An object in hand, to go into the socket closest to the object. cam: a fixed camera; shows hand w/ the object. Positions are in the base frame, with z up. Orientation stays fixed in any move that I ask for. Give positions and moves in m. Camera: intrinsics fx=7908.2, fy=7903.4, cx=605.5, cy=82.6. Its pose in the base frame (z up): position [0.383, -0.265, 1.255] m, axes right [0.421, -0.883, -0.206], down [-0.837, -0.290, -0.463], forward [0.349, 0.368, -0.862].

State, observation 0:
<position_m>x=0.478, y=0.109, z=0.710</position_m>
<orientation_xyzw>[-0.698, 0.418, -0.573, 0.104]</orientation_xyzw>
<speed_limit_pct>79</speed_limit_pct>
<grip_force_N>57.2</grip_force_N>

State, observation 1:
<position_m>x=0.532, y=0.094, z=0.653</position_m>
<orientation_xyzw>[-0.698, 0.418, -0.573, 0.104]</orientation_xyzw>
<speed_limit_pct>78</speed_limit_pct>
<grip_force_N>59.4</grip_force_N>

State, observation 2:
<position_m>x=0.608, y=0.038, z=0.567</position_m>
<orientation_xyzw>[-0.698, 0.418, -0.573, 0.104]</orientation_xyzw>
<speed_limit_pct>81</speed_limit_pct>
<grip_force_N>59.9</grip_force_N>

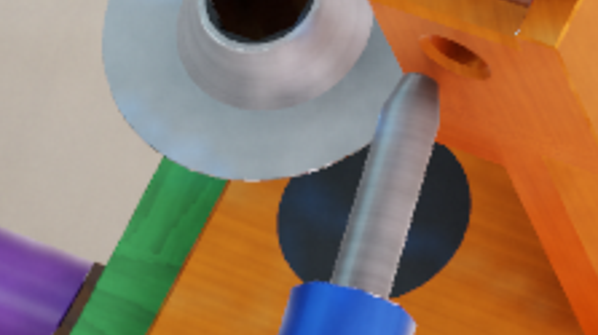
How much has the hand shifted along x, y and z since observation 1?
x=0.076, y=-0.056, z=-0.086
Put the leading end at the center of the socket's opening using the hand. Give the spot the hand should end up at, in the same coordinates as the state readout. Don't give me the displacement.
x=0.609, y=0.033, z=0.573
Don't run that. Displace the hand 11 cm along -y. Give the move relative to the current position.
x=0.000, y=-0.110, z=0.000
